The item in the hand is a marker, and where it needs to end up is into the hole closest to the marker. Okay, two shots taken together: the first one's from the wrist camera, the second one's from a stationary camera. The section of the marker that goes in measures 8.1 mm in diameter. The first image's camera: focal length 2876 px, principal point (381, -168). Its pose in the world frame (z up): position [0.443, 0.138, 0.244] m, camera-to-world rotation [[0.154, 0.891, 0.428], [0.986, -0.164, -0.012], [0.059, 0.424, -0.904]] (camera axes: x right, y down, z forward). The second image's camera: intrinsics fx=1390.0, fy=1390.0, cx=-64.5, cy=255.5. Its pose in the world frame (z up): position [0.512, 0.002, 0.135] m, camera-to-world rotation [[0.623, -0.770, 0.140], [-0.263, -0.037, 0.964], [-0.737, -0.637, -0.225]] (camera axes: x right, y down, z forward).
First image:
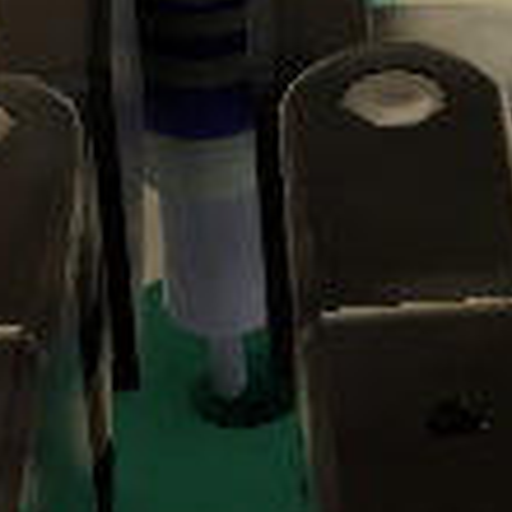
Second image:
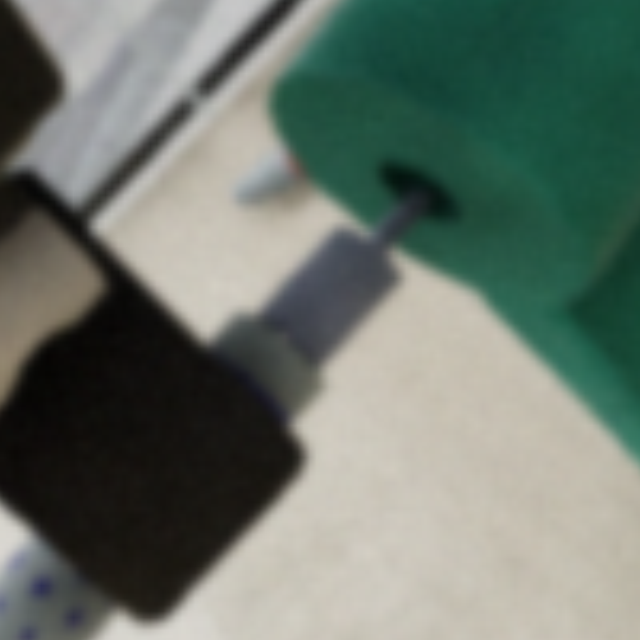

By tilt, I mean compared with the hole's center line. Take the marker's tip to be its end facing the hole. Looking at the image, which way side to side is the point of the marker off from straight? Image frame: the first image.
Left
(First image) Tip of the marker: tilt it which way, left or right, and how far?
6° to the right
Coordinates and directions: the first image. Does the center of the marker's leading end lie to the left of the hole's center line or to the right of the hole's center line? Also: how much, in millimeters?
left, 2 mm
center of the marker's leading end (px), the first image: (229, 394)
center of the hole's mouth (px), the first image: (250, 389)
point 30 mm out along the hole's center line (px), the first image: (173, 29)
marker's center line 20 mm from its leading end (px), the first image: (212, 163)
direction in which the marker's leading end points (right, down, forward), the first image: [0.03, 0.88, 0.47]
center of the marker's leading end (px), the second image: (426, 191)
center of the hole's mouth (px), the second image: (418, 192)
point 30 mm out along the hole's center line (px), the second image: (236, 434)
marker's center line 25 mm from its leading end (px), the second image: (251, 381)
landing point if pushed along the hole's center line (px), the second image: (426, 191)
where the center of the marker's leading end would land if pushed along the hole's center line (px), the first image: (229, 394)
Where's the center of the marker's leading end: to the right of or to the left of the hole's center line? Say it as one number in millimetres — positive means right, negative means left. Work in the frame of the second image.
1
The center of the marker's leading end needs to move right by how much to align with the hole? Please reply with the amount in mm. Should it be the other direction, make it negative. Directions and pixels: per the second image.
-1
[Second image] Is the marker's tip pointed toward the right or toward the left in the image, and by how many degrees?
Toward the right, 5°
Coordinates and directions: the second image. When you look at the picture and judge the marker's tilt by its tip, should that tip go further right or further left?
The tip should go further left.
